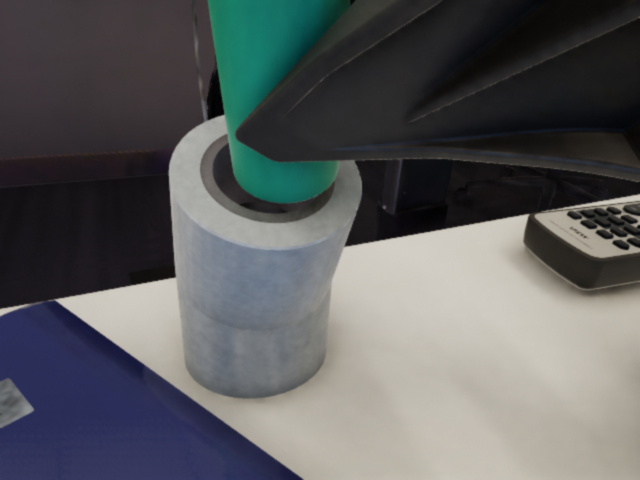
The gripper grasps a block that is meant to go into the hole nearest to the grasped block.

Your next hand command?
Swing the block's back end 10° to the right, pivoting on its leading end. Move the block 4.5 mm to the left. Then slide it straight in.
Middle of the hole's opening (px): (268, 171)
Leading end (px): (286, 166)
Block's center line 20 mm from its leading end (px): (283, 106)
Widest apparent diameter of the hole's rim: 112 px
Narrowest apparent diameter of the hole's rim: 77 px
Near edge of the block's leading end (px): (280, 205)
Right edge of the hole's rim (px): (323, 181)
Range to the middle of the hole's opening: 14.5 cm
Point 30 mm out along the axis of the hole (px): (282, 80)
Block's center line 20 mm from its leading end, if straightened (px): (296, 108)
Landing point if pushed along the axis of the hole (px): (284, 173)
